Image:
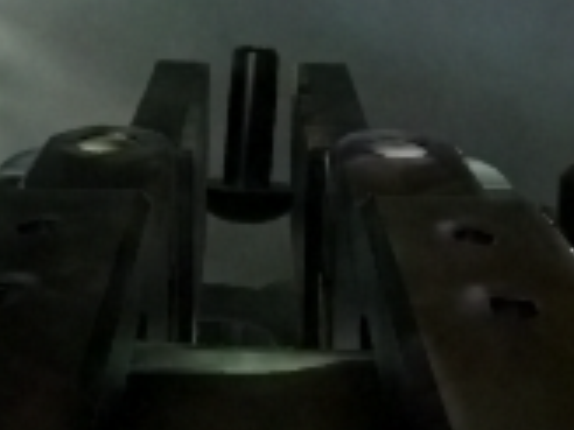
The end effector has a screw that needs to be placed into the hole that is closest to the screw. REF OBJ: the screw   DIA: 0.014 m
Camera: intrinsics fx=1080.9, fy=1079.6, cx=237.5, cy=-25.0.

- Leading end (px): x=243, y=220
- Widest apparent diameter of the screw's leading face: 92 px
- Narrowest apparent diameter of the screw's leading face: 15 px
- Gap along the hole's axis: 16.9 mm
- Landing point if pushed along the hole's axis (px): x=234, y=349
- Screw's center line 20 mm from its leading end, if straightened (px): x=255, y=62
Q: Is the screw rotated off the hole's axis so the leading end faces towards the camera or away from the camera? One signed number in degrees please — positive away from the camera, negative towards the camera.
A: -10
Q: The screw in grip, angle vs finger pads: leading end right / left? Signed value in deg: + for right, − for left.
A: -3
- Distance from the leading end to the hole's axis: 2.3 mm
